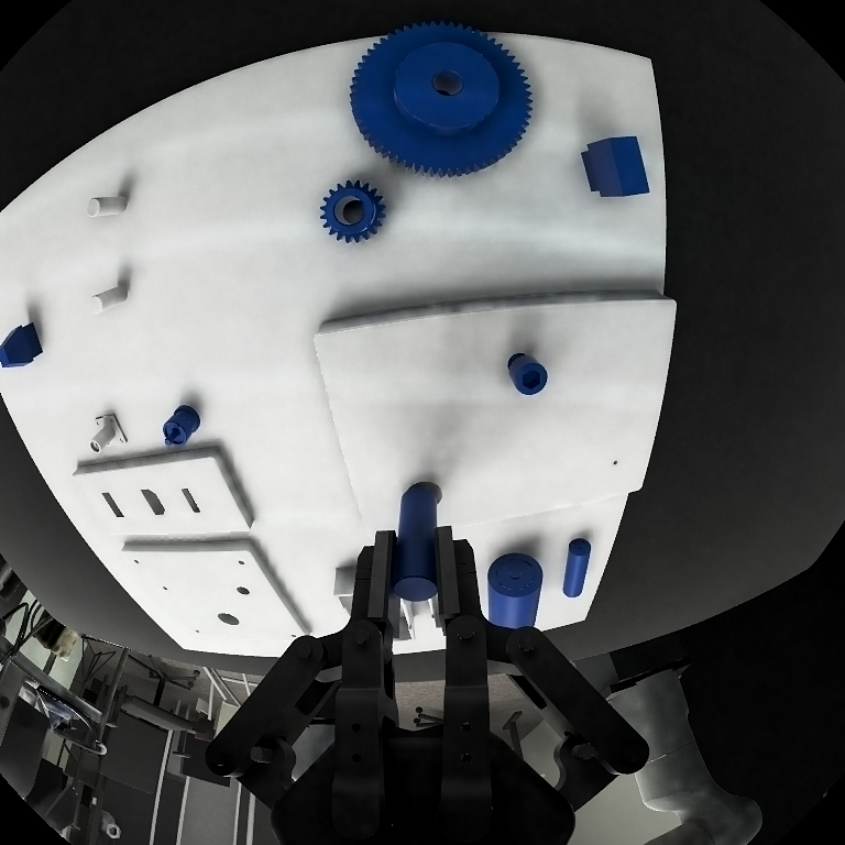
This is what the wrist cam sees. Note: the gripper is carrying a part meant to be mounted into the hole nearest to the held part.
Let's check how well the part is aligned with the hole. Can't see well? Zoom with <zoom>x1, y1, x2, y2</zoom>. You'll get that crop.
<zoom>330, 460, 510, 640</zoom>
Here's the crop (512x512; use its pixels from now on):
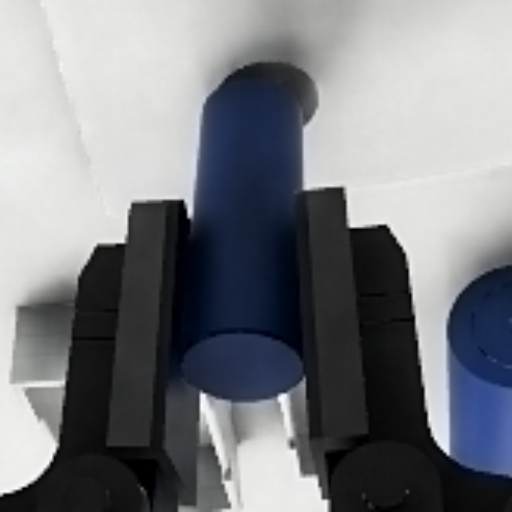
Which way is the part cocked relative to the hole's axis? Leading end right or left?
right
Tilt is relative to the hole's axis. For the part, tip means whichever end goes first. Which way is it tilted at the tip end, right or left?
right
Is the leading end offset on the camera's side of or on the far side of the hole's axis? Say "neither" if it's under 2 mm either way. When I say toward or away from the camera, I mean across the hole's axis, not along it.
neither
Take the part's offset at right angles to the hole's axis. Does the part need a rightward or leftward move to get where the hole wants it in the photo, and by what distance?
Rightward, 3 mm
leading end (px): [252, 115]
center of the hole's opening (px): [267, 102]
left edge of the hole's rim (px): [214, 108]
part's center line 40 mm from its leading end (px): [244, 314]
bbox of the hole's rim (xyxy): [214, 62, 319, 140]
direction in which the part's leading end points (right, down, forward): [0.02, -0.48, 0.87]
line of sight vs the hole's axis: 41 degrees
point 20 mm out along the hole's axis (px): [277, 191]
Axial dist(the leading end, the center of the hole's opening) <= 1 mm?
no
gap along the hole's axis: 4 mm
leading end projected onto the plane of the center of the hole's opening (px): [250, 99]
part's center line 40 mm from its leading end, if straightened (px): [272, 317]
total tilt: 5 degrees
